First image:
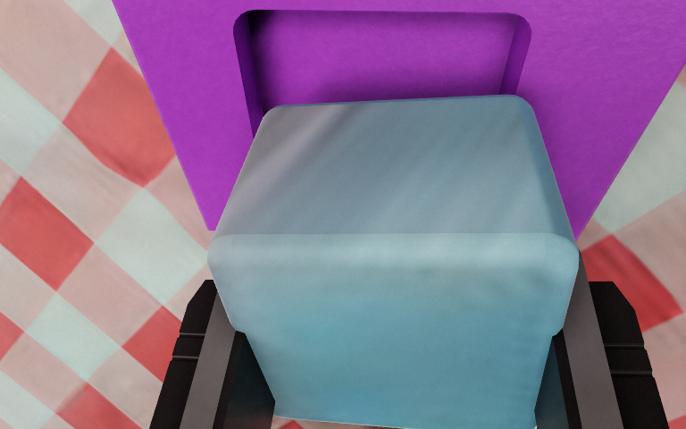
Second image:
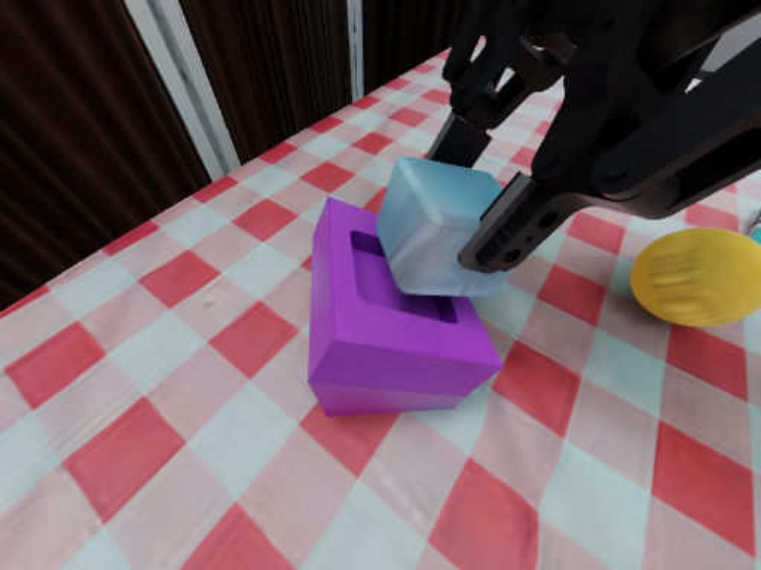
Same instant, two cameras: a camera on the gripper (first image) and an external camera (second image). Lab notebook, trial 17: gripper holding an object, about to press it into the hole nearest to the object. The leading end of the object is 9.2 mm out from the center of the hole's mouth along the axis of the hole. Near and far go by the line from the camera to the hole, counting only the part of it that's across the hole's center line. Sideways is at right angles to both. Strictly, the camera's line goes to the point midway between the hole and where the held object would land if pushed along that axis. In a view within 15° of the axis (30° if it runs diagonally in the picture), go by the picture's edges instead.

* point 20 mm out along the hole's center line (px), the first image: [371, 204]
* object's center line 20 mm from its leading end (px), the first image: [393, 270]
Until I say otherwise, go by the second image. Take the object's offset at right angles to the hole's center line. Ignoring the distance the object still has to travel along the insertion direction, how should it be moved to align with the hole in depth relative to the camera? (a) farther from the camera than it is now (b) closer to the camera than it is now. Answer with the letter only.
b
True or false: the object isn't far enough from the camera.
False
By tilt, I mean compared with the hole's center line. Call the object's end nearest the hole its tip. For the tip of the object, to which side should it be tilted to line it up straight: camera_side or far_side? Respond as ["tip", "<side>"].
["tip", "camera_side"]
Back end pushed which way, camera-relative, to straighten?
Away from the camera.
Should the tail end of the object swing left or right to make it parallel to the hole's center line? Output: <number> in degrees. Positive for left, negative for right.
-7.3
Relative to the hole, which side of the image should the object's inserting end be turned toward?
Left
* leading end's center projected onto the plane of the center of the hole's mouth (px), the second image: [422, 273]
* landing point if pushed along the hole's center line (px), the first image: [396, 171]
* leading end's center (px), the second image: [432, 260]
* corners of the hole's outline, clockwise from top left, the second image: [349, 227], [433, 255], [465, 326], [358, 303]
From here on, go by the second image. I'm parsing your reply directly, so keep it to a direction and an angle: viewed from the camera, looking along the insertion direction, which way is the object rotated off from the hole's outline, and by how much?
counterclockwise 6.0°
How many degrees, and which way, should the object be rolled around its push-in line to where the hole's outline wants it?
6.0° clockwise.
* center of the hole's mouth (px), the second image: [404, 274]
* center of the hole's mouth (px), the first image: [375, 130]
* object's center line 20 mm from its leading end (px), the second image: [449, 228]
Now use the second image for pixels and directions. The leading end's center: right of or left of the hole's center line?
right
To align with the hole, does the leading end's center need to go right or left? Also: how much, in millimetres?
7 mm left
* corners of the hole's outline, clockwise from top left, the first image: [220, 8], [544, 13], [480, 212], [267, 204]
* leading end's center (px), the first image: [396, 202]
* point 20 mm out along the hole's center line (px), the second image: [425, 243]
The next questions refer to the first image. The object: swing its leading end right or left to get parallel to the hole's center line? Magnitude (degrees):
1.9 deg left
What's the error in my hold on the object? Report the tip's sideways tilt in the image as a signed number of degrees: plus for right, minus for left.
1.9°
